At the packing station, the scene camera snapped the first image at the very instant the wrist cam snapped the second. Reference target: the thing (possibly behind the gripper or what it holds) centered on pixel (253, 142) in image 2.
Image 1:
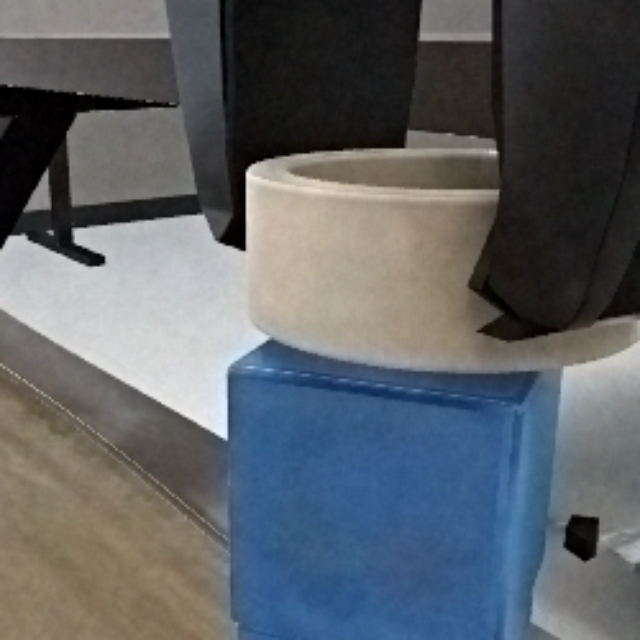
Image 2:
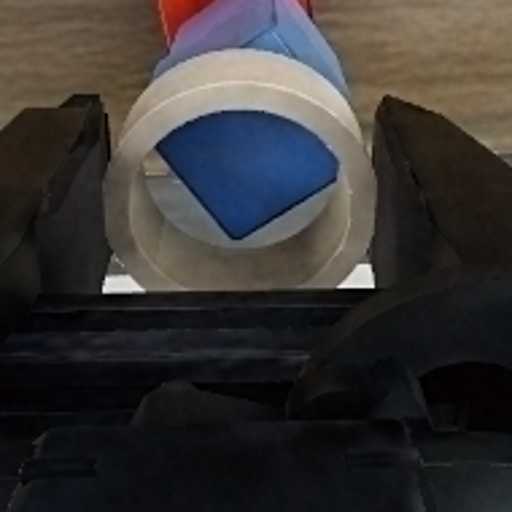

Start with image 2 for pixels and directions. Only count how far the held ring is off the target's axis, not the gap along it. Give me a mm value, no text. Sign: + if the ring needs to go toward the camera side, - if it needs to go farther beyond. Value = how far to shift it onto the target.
2.6
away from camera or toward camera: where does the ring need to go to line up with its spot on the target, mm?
toward camera, 2.6 mm
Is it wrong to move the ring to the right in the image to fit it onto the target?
No
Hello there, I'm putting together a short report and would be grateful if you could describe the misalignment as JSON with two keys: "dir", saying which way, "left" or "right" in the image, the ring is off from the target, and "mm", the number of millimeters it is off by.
{"dir": "left", "mm": 1.8}
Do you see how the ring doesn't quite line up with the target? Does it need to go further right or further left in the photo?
It needs to go further right.
